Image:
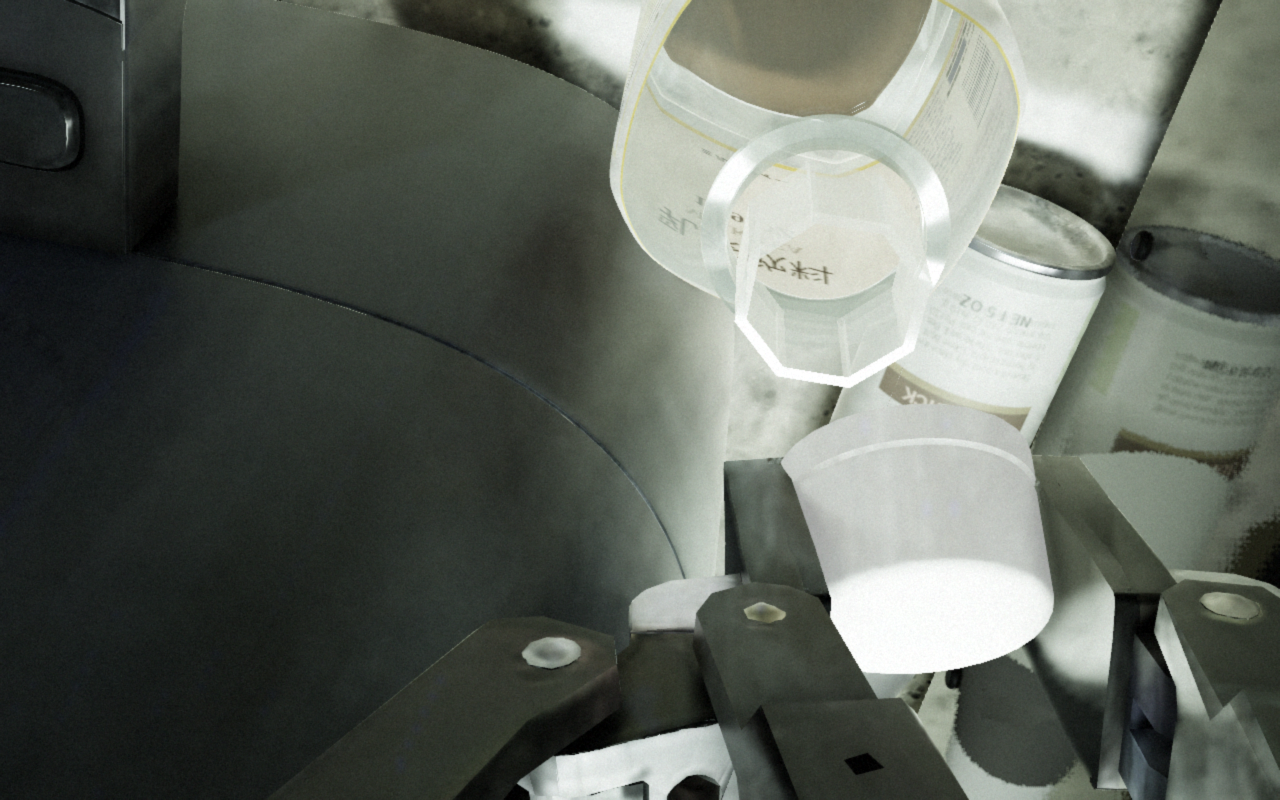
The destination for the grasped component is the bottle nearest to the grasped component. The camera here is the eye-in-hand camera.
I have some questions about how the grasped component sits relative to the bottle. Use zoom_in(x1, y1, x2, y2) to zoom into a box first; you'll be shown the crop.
zoom_in(510, 30, 1140, 660)
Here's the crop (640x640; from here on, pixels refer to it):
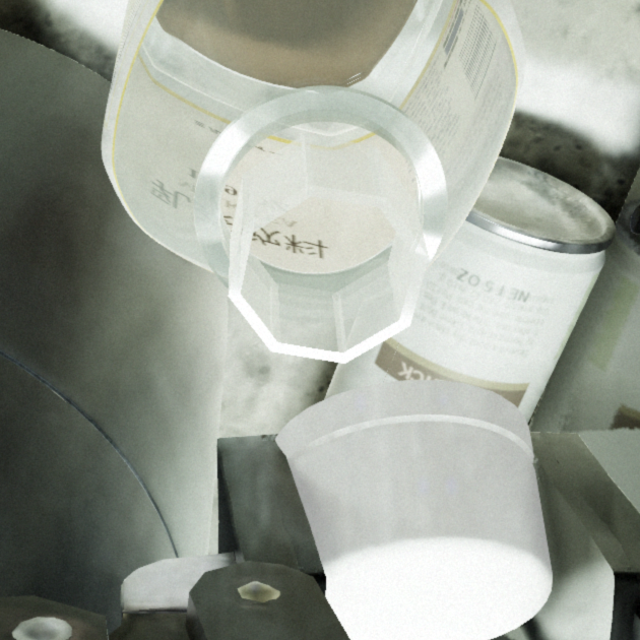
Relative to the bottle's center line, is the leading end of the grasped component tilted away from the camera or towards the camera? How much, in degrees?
28° towards
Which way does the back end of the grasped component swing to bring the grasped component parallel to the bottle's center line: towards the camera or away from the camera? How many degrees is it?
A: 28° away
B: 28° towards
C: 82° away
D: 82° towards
B
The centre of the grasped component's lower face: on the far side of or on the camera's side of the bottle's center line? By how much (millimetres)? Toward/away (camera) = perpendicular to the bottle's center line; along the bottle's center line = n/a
15.3 mm to the far side
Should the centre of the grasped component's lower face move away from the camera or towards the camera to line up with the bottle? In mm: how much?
15.3 mm towards
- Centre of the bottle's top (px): [327, 277]
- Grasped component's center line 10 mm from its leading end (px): [408, 525]
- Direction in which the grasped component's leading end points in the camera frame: [-0.02, -0.84, 0.54]
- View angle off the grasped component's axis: 61°
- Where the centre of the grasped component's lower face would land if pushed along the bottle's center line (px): [387, 381]
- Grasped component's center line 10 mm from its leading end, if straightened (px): [406, 496]
